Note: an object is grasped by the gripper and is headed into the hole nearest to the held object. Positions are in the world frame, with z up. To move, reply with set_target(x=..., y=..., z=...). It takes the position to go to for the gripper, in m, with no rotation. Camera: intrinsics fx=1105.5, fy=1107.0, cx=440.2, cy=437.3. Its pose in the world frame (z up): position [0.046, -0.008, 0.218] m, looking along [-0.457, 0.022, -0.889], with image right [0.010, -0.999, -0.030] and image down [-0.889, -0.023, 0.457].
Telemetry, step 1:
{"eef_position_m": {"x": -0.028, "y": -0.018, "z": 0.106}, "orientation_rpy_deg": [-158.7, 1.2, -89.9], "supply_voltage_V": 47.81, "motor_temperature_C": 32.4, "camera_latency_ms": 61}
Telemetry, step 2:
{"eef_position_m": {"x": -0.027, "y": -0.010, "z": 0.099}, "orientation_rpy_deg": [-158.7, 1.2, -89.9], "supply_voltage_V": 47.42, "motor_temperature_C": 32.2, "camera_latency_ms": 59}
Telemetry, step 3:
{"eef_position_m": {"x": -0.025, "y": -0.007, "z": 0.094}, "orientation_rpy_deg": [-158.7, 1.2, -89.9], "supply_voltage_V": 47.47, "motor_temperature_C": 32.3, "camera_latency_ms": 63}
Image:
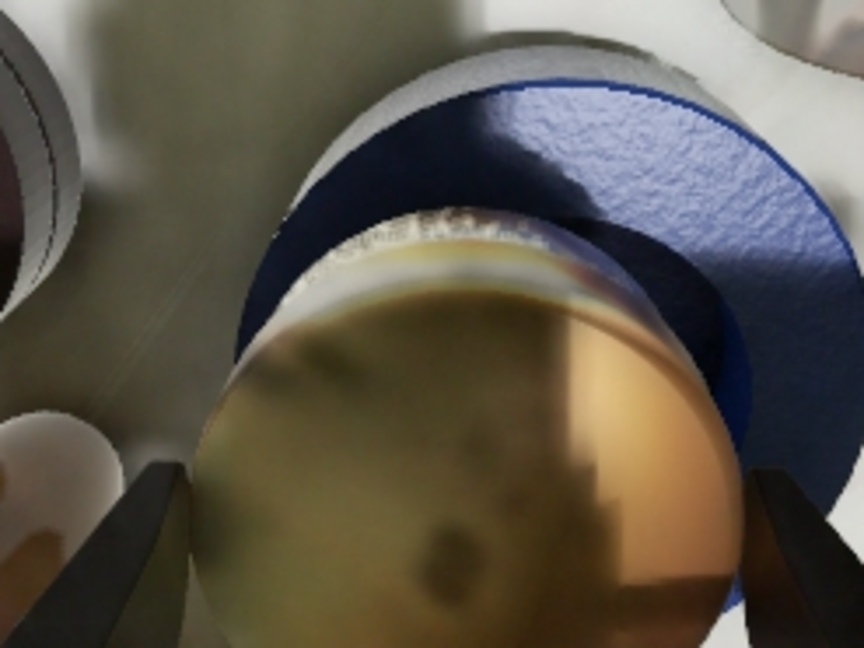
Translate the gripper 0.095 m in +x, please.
set_target(x=0.070, y=-0.007, z=0.094)
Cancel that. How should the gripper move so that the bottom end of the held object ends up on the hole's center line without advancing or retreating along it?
set_target(x=-0.035, y=-0.022, z=0.094)
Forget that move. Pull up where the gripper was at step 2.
{"x": -0.027, "y": -0.010, "z": 0.099}
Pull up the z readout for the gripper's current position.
0.094
